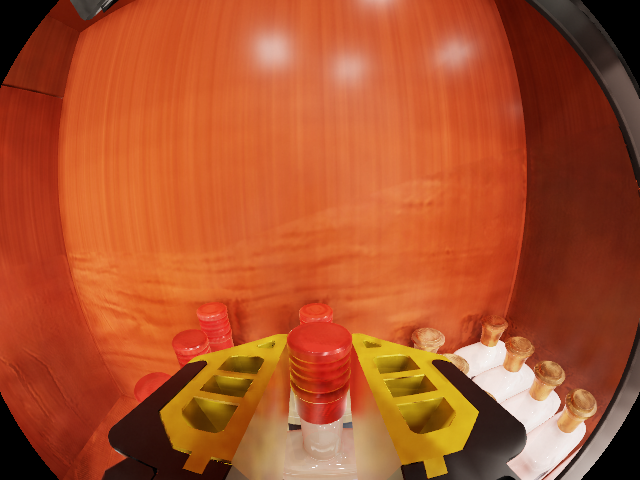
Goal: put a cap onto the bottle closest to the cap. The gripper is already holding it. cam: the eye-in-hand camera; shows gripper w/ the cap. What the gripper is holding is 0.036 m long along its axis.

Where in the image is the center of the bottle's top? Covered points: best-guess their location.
[321, 409]
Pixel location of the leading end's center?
[320, 407]
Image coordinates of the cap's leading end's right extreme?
[346, 405]
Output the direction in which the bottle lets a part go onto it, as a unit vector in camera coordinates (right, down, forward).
[0.02, 0.97, 0.22]
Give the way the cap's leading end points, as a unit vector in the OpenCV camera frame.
[0.02, 0.99, 0.15]
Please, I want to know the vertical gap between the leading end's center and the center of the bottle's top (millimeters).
1.5 mm
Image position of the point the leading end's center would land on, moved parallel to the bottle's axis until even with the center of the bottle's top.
[320, 409]
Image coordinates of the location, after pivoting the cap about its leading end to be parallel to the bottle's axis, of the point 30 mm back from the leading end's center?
[319, 354]
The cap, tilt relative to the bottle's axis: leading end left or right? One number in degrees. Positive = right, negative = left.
-1
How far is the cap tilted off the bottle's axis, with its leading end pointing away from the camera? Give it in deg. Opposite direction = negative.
-4
